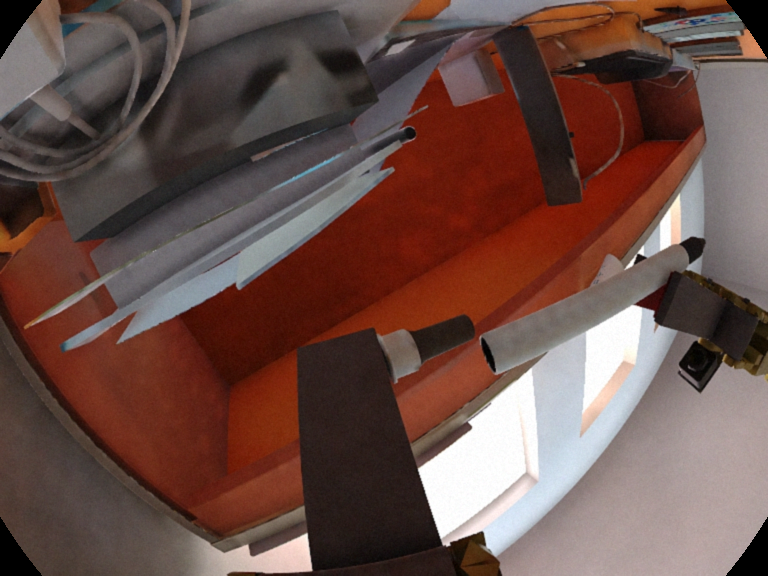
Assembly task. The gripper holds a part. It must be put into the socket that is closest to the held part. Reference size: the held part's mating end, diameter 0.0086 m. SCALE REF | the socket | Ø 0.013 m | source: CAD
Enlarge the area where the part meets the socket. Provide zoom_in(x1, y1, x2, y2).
zoom_in(350, 210, 560, 420)
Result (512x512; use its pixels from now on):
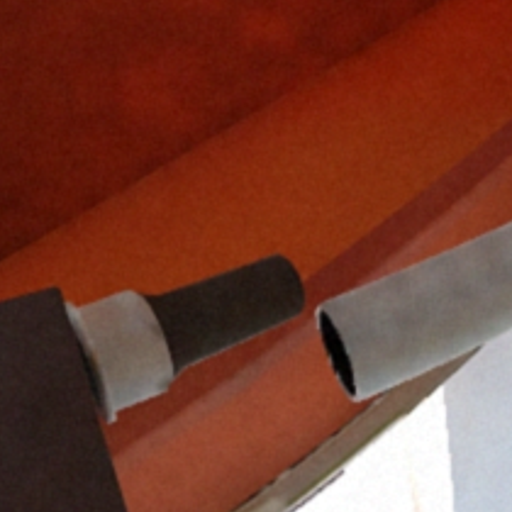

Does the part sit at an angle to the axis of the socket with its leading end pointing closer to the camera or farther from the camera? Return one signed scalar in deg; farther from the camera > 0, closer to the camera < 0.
14

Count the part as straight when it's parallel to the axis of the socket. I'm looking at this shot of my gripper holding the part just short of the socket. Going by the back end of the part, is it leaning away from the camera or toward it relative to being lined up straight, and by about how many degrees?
Toward the camera, 14°

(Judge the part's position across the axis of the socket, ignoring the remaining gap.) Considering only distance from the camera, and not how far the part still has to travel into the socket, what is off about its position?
It is too close to the camera

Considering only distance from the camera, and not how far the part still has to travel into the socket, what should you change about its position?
Move it farther from the camera

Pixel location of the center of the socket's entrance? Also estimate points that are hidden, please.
(336, 353)

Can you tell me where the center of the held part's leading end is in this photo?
(290, 283)

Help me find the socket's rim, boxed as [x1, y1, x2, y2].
[318, 310, 355, 395]

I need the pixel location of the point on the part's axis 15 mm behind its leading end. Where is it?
(181, 327)

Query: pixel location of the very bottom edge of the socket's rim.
(353, 396)

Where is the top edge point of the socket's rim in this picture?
(320, 310)

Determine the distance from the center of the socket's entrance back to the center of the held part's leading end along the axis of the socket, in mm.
4.8

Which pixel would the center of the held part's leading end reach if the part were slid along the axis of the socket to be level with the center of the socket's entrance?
(324, 269)

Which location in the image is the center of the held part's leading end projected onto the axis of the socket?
(305, 366)

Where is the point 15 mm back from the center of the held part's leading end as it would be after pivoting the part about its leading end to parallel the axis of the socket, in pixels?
(177, 327)
